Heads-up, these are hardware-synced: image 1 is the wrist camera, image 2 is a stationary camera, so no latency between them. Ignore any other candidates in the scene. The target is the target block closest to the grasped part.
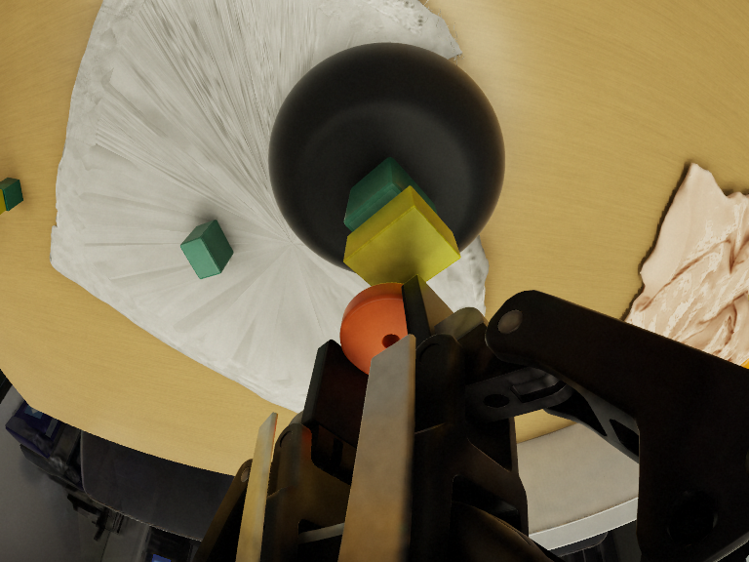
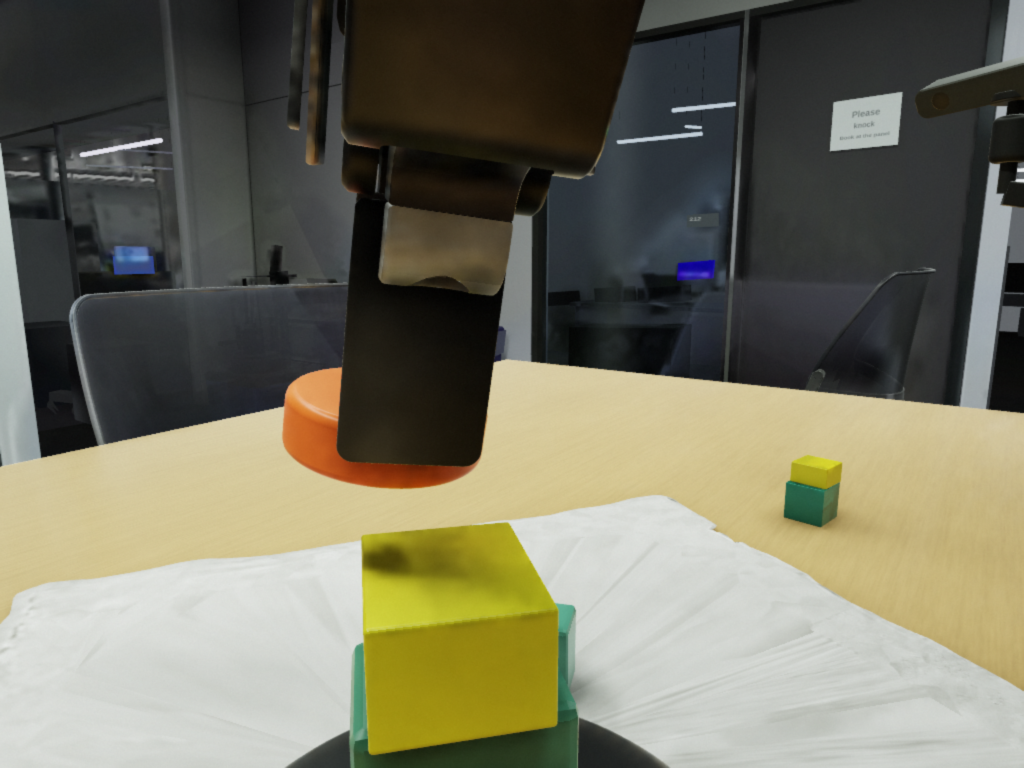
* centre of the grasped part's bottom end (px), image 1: (390,324)
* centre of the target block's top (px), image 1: (402,260)
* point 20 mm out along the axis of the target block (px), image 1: (405,292)
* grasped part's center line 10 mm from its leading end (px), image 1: (391,340)
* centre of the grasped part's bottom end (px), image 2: (383,449)
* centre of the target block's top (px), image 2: (448,566)
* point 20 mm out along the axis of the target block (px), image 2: (446,454)
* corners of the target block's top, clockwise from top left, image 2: (360,533), (509,520), (561,608), (361,631)
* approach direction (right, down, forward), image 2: [0.00, 0.98, 0.18]
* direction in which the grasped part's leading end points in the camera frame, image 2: [-0.16, 0.95, 0.27]
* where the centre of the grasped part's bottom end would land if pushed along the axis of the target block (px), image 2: (387,537)
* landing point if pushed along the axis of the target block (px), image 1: (390,295)
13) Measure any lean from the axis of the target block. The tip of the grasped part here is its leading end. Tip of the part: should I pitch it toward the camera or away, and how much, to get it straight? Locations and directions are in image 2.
Toward, 6°
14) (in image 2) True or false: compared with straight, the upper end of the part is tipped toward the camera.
True
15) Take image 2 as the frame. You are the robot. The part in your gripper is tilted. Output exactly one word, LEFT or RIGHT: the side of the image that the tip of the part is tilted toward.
LEFT
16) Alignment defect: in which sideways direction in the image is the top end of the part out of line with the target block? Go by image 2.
Right
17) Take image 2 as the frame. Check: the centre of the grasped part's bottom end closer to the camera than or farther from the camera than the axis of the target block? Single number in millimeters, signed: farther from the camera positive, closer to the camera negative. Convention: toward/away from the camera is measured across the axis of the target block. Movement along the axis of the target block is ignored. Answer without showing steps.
14.0
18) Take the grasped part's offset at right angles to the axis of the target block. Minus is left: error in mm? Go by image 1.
-5.5 mm
